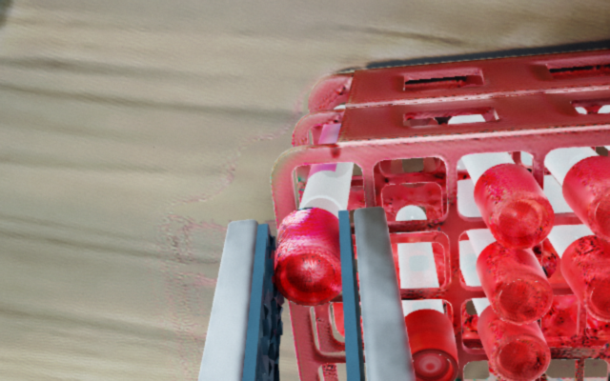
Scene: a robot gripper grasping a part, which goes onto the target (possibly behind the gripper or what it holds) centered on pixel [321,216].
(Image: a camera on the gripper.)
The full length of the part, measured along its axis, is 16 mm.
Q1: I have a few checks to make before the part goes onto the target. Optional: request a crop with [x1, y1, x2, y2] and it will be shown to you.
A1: [210, 140, 390, 320]
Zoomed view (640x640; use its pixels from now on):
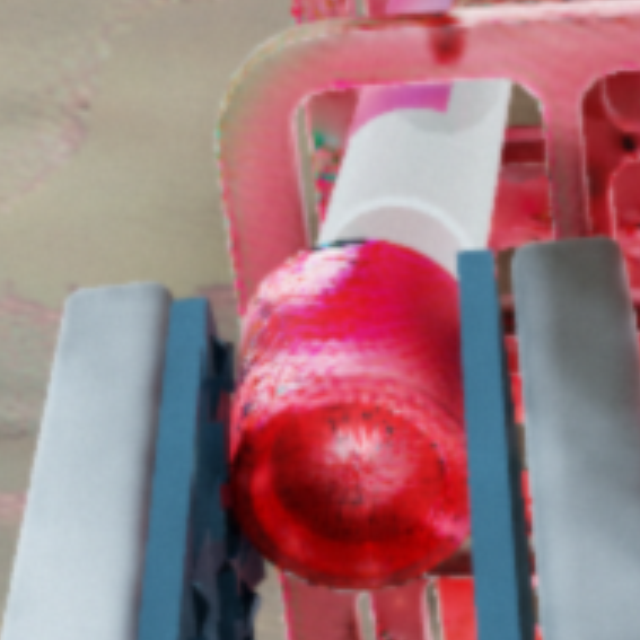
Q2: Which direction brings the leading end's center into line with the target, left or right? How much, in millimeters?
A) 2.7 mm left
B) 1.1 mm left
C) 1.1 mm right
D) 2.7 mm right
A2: C
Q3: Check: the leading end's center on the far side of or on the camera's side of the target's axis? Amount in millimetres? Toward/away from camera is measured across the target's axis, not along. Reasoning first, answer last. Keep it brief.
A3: Leading end at x=361, y=343, target at x=397, y=270
Gap along the axis ≈ 18.3 mm
Pushed straight on, it lands at x=394, y=212
Its miss has a component of 55.5 px towards the camera
Scale that way ≈ 13.38 px/mm
Offset = 55.5 / 13.38 = 4.1 mm
Final answer: Camera's side, 4.1 mm
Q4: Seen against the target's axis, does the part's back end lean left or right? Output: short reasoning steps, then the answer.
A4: Leading end at x=361, y=343
10 mm back along its center line: x=357, y=430
If it were straight, that would be at x=340, y=428
The difference has a component of 17.3 px right
At about 17.81 px/mm, that's 17.3 / 17.81 = 1.0 mm
Its back end leans asin(1.0 / 10) = 6° that way, so its leading end points left
Final answer: Right
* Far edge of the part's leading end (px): x=337, y=445
